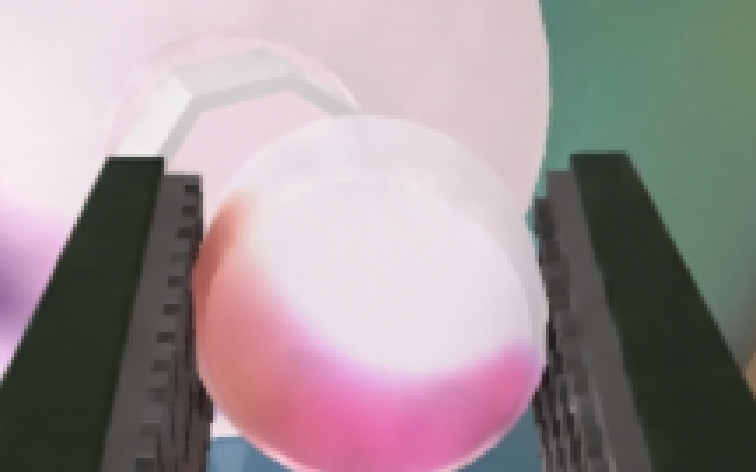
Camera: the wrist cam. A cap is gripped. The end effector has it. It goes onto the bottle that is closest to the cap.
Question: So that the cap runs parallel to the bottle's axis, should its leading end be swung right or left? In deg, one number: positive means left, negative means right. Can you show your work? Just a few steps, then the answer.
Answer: Leading end at (370, 273)
10 mm back along its center line: (370, 309)
If it were straight, that would be at (401, 309)
The difference has a component of 30.3 px left
At about 12.47 px/mm, that's 30.3 / 12.47 = 2.4 mm
Its back end leans asin(2.4 / 10) = 14° that way, so its leading end points right
Final answer: 14
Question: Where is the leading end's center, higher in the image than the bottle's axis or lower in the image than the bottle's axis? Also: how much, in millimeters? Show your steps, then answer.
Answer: Leading end at (370, 273), bottle at (269, 203)
Gap along the axis ≈ 8.4 mm
Pushed straight on, it lands at (346, 245)
Its miss has a component of 48.3 px toward the bottom of the picture
Scale that way ≈ 11.26 px/mm
Offset = 48.3 / 11.26 = 4.3 mm
Final answer: 4.3 mm lower
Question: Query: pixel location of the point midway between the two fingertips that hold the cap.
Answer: (370, 302)
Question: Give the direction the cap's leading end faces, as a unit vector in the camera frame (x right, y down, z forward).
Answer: [-0.03, -0.30, 0.95]
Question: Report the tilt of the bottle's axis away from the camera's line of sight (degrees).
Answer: 19
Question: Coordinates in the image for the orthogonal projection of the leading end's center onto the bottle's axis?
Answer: (290, 229)
